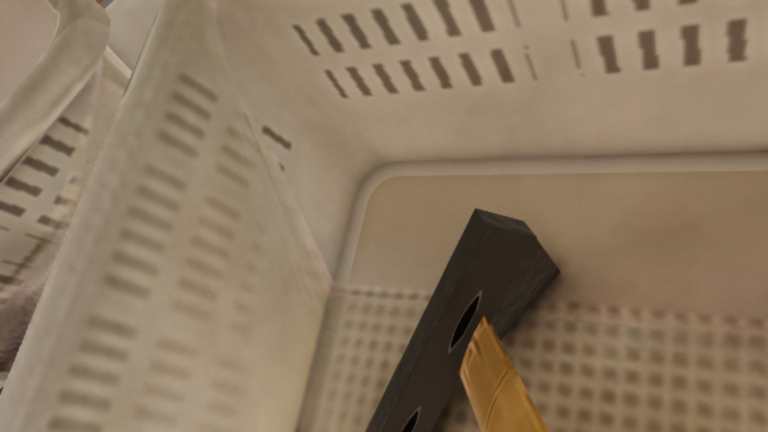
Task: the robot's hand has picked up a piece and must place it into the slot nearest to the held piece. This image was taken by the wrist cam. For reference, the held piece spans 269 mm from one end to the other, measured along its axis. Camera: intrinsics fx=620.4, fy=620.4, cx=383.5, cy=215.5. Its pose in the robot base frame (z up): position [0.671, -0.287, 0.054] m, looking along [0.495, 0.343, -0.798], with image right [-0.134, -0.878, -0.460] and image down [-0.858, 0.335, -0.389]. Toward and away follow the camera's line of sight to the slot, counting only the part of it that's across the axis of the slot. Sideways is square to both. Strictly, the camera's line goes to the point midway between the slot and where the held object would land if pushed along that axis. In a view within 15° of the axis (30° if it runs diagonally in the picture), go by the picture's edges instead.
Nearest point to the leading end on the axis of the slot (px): [479, 351]
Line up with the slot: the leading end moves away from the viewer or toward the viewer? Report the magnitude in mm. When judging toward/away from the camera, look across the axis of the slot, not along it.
Away, 6.3 mm
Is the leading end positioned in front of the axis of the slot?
Yes
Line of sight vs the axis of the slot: 44 degrees
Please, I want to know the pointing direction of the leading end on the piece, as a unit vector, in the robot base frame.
[0.75, 0.30, -0.59]
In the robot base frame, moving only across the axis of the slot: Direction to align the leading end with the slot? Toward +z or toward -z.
-z
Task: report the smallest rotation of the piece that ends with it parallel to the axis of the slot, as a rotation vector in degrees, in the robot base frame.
[4, -12, -1]
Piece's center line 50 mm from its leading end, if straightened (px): [513, 427]
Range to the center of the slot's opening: 31.7 cm
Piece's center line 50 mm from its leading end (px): [501, 409]
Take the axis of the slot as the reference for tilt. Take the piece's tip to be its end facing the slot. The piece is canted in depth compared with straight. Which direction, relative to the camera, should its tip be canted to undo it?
Toward the camera
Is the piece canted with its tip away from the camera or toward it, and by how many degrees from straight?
Tip away from the camera, 13°
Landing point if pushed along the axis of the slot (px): [457, 315]
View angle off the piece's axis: 33 degrees
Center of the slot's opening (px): [464, 322]
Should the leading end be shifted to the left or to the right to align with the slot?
Right
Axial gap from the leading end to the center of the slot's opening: 21.5 mm
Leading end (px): [472, 344]
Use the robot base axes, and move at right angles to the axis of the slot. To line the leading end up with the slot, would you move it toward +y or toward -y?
-y
